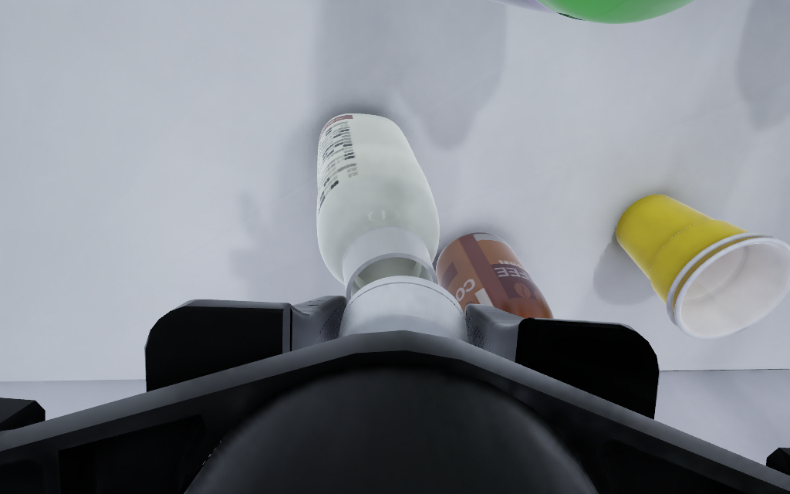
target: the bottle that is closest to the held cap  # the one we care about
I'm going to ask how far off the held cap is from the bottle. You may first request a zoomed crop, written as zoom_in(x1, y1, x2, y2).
zoom_in(300, 210, 520, 430)
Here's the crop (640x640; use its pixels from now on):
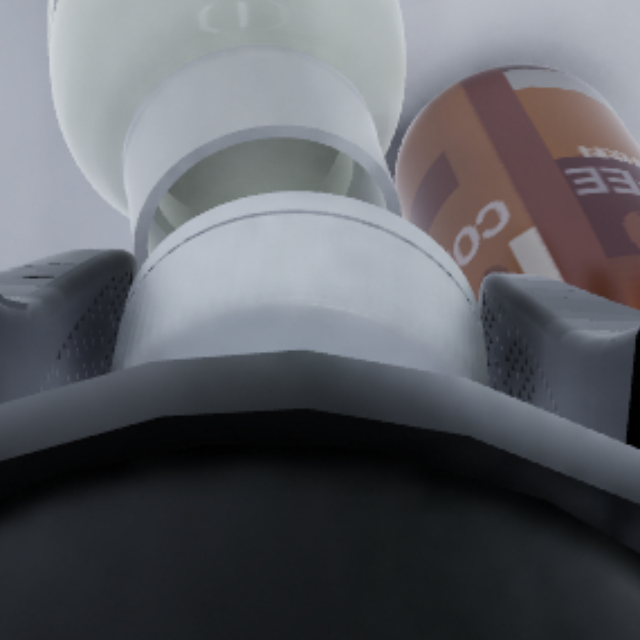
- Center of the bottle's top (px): (269, 239)
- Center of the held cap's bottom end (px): (301, 346)
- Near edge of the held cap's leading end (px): (269, 193)
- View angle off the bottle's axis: 37.8 degrees

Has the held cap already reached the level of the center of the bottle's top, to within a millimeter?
No
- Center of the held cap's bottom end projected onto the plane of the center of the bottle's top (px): (271, 222)

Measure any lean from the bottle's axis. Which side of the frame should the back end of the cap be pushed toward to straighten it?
Right

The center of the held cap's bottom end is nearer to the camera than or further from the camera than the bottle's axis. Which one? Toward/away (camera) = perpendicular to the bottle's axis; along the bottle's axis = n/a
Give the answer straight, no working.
Nearer

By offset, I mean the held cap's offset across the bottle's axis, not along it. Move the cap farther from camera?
Yes

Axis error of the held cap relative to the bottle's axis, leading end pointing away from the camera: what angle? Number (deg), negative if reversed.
+6.1

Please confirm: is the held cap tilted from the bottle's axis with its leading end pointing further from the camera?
Yes
